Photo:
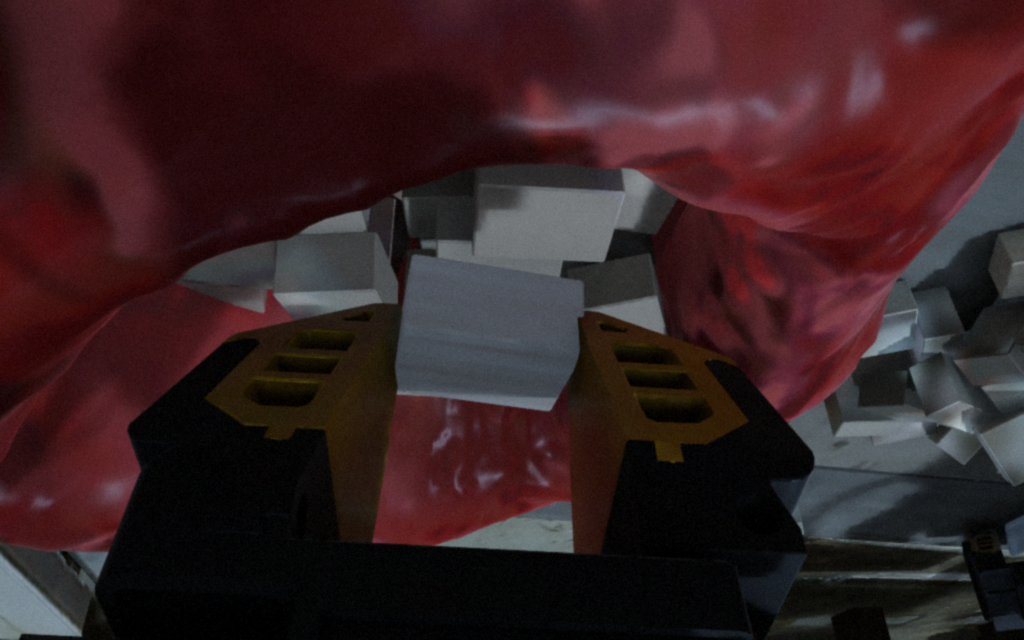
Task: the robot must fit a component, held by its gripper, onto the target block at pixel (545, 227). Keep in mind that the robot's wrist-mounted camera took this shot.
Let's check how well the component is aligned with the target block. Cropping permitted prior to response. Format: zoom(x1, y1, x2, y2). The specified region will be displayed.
zoom(180, 0, 670, 490)
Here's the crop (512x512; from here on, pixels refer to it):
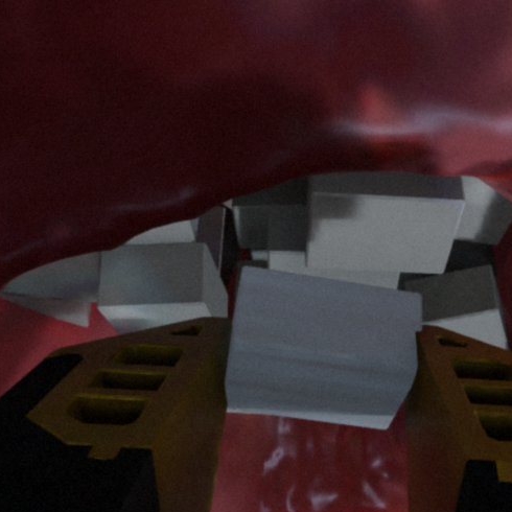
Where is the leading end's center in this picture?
(321, 315)
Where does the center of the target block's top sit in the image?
(381, 237)
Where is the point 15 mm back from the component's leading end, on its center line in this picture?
(317, 378)
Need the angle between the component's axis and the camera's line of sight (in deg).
56°
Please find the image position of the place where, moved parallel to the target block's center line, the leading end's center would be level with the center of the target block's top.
(320, 202)
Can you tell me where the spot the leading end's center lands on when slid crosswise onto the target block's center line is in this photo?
(388, 347)
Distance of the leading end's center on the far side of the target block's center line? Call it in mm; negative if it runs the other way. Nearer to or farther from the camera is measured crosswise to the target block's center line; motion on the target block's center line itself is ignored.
-13
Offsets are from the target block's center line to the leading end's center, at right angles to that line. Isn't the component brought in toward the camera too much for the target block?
Yes
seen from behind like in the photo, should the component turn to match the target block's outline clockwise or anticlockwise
anticlockwise
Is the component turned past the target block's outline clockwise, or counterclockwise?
clockwise
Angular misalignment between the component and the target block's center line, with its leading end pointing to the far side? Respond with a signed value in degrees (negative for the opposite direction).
-1
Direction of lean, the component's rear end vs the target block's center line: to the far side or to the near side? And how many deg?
far side, 1°
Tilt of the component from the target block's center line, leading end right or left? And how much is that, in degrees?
right, 3°
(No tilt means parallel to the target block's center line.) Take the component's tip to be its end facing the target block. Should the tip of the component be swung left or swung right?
It should be swung left.
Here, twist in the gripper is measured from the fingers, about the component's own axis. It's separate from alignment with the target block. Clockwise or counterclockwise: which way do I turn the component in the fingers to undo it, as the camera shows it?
counterclockwise
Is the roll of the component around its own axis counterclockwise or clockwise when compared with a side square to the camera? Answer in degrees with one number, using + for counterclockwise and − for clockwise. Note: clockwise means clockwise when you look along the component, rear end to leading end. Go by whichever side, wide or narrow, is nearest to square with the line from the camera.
-9
